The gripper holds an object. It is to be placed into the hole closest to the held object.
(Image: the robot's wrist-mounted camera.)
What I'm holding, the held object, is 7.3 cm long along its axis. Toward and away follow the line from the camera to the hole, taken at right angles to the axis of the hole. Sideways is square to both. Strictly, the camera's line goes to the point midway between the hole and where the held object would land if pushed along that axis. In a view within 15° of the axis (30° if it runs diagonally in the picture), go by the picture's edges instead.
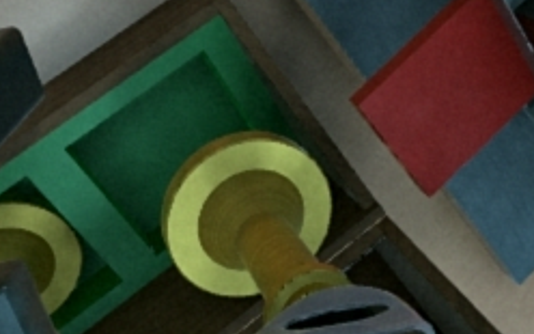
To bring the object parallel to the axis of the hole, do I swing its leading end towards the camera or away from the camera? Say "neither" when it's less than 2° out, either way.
Towards
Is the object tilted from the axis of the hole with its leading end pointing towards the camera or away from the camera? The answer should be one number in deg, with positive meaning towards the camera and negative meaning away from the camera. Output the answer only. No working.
-6
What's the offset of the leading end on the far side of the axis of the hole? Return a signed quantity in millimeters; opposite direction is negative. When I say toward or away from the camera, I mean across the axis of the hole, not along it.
3.3
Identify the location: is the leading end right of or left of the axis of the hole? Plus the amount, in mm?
5.0 mm right
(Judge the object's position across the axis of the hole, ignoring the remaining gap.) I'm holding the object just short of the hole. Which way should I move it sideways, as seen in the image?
Left.
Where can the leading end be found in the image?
(245, 209)
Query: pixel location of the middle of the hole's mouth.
(179, 156)
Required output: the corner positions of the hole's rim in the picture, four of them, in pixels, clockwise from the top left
(62, 148), (204, 48), (279, 163), (156, 257)
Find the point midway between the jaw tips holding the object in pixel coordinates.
(348, 330)
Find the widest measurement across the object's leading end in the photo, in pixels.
170
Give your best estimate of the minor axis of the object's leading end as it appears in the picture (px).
145
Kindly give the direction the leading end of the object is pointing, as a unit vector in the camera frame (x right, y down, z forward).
[-0.36, -0.30, 0.88]
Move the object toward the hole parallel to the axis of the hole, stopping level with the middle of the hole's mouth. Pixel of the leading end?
(200, 153)
